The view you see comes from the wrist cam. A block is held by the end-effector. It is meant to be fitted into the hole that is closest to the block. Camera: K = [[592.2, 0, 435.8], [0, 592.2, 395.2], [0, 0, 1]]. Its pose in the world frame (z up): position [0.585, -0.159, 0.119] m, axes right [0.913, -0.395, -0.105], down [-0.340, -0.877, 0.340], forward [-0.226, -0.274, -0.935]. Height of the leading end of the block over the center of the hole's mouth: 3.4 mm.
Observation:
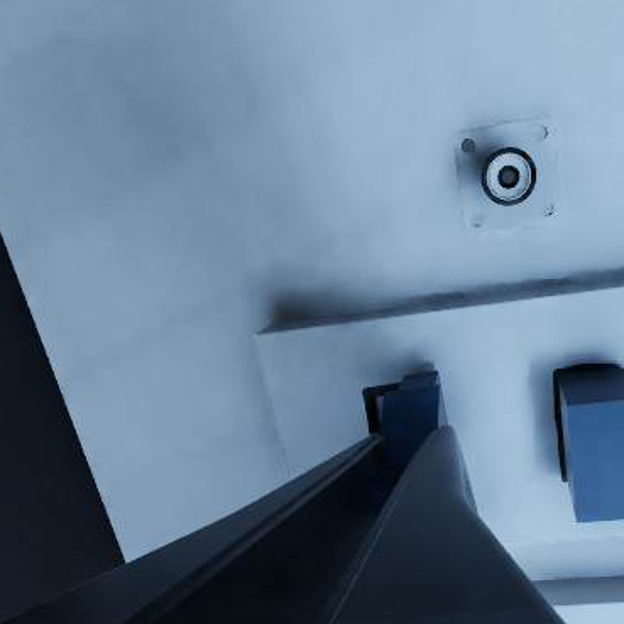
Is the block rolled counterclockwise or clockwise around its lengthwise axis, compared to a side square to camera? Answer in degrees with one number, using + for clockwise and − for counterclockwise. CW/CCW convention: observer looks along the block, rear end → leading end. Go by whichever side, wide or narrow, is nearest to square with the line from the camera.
-22
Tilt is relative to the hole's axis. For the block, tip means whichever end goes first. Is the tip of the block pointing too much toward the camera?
Yes
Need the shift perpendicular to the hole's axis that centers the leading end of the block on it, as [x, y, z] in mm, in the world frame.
[-8.0, -3.5, 0.0]
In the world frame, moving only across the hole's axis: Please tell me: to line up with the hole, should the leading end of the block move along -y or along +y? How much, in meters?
0.0035 m -y
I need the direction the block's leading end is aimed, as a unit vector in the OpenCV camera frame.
[0.09, -0.41, 0.91]
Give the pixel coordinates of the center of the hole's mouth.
(401, 440)
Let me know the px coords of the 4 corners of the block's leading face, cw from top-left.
(403, 375), (438, 370), (455, 458), (422, 462)
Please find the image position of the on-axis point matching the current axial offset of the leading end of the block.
(398, 448)
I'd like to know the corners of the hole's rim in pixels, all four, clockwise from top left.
(374, 396), (412, 392), (428, 483), (391, 486)
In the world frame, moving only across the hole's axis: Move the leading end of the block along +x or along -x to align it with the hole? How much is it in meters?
0.0080 m -x
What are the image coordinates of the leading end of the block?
(430, 418)
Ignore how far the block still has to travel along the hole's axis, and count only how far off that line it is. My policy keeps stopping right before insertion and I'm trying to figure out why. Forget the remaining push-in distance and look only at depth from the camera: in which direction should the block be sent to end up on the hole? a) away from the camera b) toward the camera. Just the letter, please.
a
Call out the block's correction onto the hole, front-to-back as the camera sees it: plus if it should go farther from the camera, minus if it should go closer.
+8.0 mm
